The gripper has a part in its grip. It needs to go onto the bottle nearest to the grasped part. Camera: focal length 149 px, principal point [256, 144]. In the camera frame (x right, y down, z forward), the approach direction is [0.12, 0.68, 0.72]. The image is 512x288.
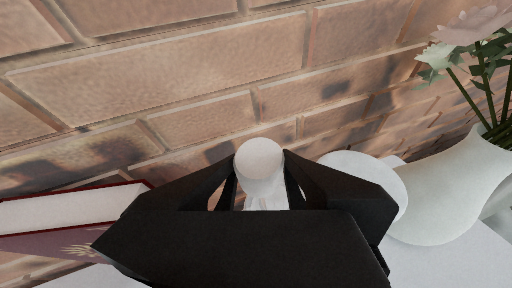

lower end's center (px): [260, 175]
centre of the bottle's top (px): [274, 185]
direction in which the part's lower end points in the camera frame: [0.08, 0.60, 0.79]
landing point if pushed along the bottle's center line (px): [262, 186]
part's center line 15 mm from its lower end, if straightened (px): [258, 164]
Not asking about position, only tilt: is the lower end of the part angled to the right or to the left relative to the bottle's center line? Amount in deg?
2 degrees left
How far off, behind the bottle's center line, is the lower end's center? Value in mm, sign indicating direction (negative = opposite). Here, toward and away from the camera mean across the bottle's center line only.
0.7
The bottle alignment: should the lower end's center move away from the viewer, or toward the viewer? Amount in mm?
0.7 mm toward
